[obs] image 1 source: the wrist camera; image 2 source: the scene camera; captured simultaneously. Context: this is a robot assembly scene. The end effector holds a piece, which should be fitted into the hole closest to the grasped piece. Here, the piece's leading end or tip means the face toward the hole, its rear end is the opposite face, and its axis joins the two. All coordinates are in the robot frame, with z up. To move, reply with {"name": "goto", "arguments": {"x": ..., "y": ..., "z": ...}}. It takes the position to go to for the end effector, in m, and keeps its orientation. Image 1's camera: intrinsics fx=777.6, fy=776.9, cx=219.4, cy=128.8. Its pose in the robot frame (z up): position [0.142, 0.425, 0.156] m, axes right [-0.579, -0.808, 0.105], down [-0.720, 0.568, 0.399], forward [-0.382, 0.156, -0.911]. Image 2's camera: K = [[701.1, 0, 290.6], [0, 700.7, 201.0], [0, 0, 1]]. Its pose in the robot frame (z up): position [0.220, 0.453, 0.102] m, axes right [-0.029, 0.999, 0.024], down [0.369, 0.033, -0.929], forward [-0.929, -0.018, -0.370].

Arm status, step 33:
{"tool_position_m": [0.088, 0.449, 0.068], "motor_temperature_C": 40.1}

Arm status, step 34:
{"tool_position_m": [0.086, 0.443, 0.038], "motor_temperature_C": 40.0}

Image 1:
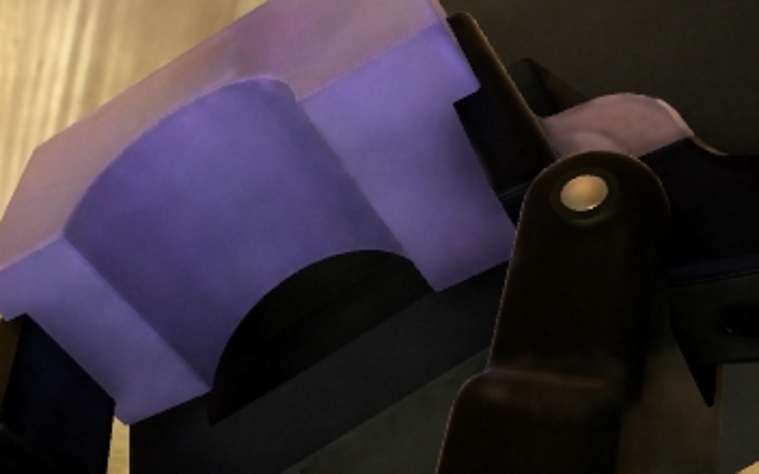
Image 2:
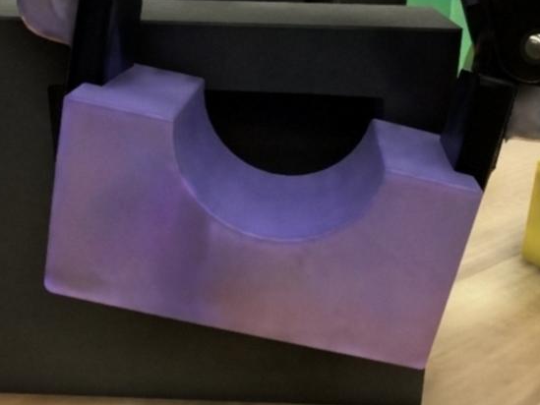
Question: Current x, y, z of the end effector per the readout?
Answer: [0.086, 0.443, 0.038]
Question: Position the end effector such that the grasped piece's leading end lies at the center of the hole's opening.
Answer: {"name": "goto", "arguments": {"x": 0.084, "y": 0.431, "z": 0.038}}
